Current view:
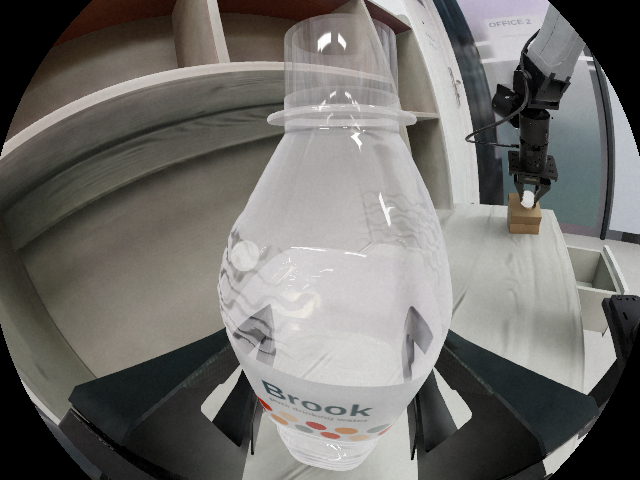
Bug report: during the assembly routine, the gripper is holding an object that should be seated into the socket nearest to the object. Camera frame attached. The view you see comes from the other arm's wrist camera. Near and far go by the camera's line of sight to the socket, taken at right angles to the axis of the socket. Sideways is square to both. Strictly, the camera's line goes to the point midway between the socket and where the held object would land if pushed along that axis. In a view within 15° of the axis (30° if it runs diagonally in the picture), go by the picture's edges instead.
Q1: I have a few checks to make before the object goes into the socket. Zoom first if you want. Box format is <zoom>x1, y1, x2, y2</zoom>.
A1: <zoom>470, 160, 570, 260</zoom>
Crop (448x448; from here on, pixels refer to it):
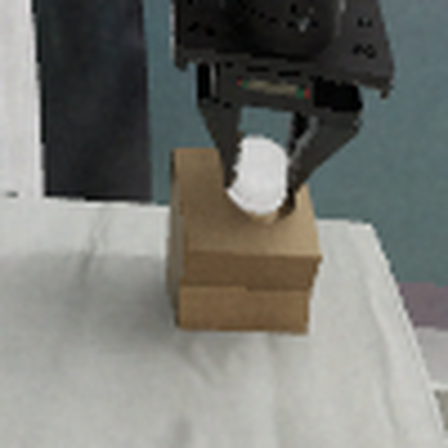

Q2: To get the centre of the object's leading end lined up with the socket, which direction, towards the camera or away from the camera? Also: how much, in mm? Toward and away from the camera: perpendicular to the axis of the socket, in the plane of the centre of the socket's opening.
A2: Hard to tell from this view: probably between 1 mm away and 15 mm away. A closer look or another angle would help.
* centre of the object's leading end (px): [255, 188]
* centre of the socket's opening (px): [263, 194]
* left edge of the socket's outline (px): [232, 185]
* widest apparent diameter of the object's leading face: 61 px
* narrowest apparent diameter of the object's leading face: 46 px
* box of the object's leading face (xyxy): [225, 164, 284, 213]
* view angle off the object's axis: 46°

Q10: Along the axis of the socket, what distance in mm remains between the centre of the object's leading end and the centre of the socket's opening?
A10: Hard to tell from this far: about 0 to 52 mm. A closer look would help.
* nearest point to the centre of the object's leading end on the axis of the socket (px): [267, 177]
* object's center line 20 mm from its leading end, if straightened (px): [260, 158]
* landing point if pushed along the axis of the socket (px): [251, 206]
